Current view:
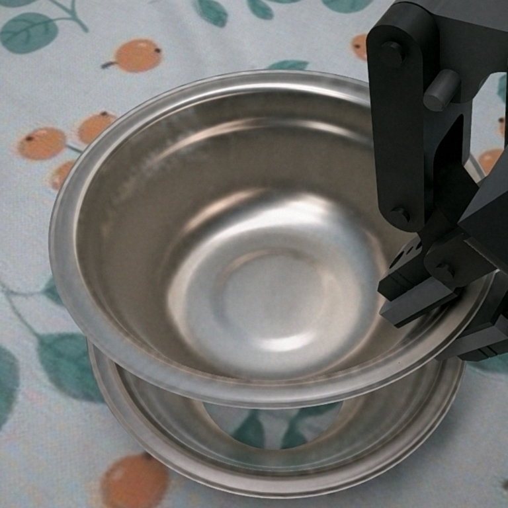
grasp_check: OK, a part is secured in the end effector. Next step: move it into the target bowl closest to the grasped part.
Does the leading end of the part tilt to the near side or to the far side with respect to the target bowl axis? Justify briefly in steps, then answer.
Leading end at (275, 297)
30 mm back along its center line: (273, 240)
If it were straight, that would be at (277, 247)
The difference has a component of 6.9 px to the far side
At about 2.65 px/mm, that's 6.9 / 2.65 = 2.6 mm
Its upper end leans asin(2.6 / 30) = 5° that way, so its leading end points to the near side
Final answer: Near side
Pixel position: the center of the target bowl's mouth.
(277, 309)
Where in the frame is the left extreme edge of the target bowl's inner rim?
(108, 299)
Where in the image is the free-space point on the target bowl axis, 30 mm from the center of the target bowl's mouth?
(280, 261)
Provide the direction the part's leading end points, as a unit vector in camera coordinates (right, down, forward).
[0.04, 0.63, 0.78]
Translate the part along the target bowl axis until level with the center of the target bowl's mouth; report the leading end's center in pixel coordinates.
(274, 309)
